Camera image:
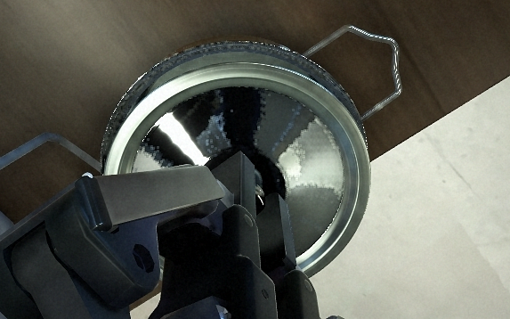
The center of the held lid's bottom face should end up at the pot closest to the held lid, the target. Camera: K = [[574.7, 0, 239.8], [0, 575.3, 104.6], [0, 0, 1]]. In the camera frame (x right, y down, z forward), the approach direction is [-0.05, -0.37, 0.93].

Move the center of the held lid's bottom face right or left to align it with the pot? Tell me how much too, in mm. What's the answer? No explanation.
0 mm

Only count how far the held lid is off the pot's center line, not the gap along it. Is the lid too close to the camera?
No.

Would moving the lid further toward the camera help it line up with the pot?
Yes
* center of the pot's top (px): (235,170)
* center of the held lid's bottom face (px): (238,186)
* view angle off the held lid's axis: 29.8°
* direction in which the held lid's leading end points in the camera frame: [-0.07, -0.37, 0.93]
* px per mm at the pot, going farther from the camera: 2.4
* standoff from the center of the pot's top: 1 mm
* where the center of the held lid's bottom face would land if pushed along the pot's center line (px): (238,185)
